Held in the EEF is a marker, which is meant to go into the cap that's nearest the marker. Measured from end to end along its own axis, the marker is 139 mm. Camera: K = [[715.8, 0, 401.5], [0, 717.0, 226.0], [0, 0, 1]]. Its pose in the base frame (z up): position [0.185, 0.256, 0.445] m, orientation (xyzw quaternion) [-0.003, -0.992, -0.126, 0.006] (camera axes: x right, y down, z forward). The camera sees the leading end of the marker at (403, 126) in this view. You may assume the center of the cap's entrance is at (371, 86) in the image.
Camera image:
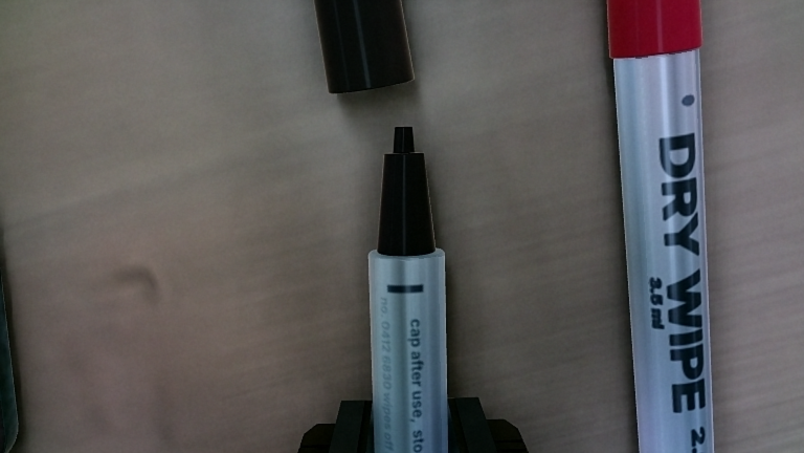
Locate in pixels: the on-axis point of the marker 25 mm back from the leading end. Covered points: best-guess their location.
(406, 252)
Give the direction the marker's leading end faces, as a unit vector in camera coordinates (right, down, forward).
[-0.02, -0.99, -0.13]
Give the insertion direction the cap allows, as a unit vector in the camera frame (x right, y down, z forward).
[-0.16, -0.96, -0.25]
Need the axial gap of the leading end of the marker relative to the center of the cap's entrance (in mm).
8.8
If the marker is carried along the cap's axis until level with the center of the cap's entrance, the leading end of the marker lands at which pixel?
(396, 81)
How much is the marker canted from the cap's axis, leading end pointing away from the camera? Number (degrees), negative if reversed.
7
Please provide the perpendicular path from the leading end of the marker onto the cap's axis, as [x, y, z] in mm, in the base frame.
[4.7, 0.7, 2.2]
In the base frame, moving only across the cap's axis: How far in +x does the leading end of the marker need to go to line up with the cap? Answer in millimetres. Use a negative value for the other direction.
4.7
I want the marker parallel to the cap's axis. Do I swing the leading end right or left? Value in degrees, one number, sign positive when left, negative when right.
8
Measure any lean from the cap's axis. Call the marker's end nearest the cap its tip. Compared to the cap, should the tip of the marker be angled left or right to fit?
Left.
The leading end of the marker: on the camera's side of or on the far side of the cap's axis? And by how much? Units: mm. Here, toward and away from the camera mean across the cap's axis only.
Hard to tell from this view: somewhere between 10.0 mm to the camera's side and 5.0 mm to the far side. A closer look or another angle would help.
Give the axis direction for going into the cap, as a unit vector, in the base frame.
[0.15, -0.99, 0.00]
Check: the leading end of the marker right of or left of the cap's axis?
right
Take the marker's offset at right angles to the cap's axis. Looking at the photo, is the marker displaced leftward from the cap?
No
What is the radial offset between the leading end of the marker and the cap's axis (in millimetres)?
5.3
